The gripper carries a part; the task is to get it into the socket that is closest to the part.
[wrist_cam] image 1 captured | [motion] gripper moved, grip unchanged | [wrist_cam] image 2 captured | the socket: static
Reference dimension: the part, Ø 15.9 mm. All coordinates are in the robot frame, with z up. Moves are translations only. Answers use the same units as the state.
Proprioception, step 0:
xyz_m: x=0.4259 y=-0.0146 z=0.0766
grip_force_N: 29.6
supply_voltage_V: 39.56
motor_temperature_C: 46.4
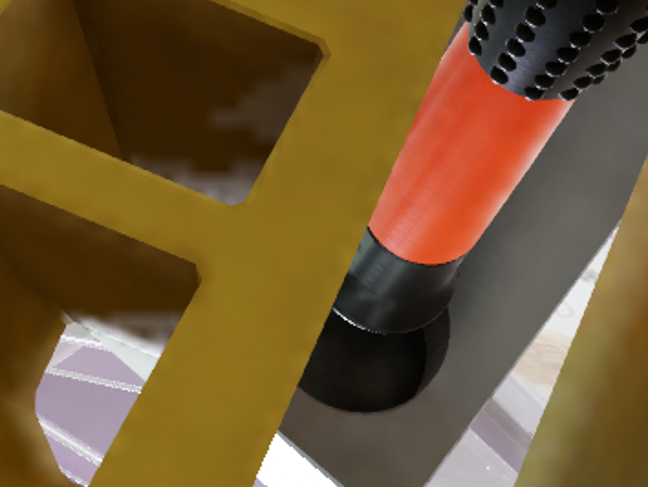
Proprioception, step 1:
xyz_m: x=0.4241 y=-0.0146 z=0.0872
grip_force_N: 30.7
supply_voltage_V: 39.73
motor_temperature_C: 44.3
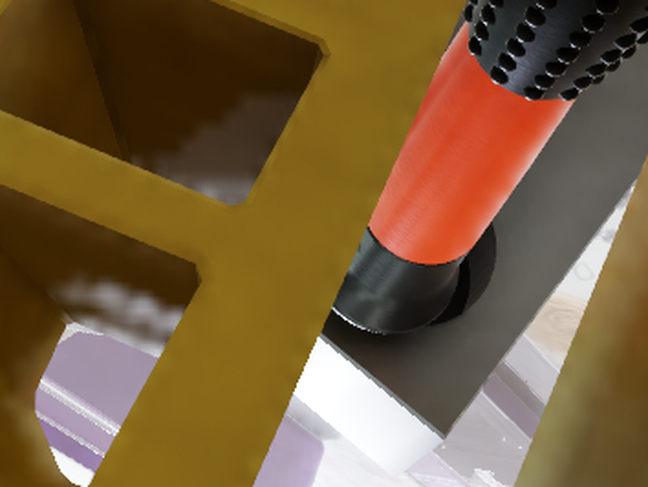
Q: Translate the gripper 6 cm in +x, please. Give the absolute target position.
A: x=0.4841 y=-0.0146 z=0.0872
